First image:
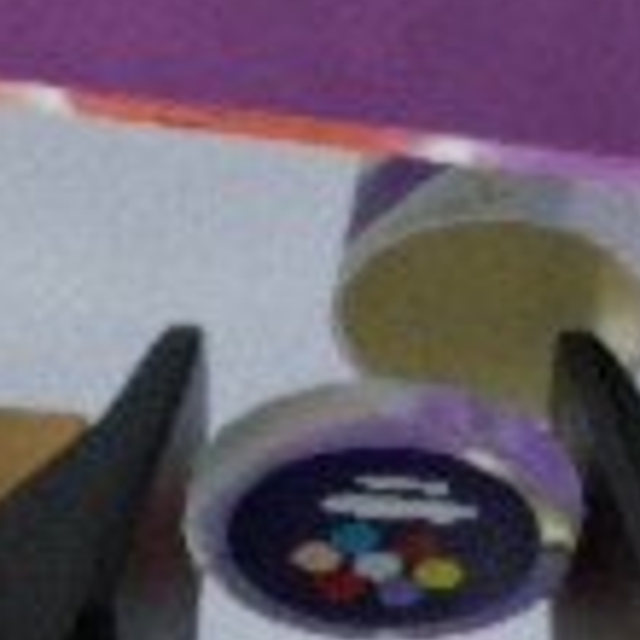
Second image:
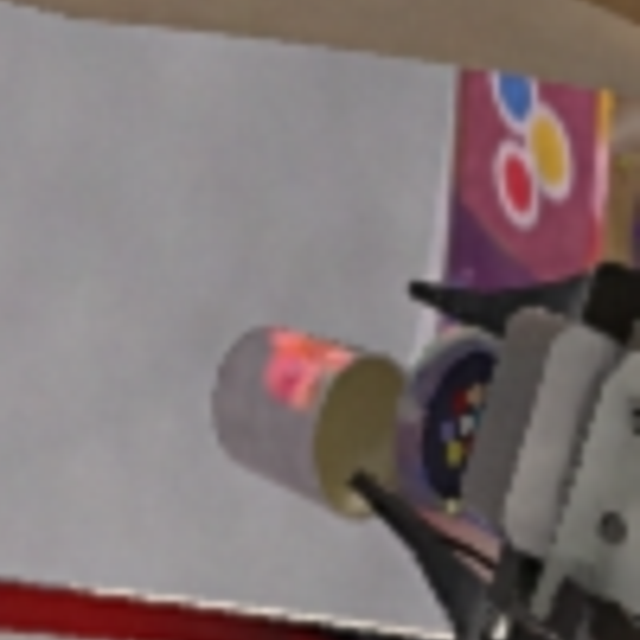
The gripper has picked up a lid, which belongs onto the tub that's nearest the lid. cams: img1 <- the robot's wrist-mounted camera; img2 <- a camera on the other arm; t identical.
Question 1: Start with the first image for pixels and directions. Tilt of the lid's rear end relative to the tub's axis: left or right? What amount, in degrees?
right, 4°
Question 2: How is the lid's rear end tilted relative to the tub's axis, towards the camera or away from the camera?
towards
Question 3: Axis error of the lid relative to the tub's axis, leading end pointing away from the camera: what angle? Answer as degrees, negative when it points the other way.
4
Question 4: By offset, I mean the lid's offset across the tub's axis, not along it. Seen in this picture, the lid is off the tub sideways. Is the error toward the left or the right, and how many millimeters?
Toward the left, 11.9 mm
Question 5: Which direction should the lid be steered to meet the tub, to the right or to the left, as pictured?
It should be steered to the right.
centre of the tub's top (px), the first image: (494, 332)
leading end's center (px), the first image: (383, 509)
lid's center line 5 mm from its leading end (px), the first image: (382, 542)
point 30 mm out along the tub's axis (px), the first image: (481, 526)
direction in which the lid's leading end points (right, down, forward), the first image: [0.05, -0.81, 0.58]
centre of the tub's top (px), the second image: (368, 438)
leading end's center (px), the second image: (453, 420)
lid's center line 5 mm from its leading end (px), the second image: (467, 426)
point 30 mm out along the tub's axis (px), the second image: (446, 469)
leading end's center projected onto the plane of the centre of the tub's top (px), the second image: (378, 392)
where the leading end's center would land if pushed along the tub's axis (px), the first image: (403, 325)
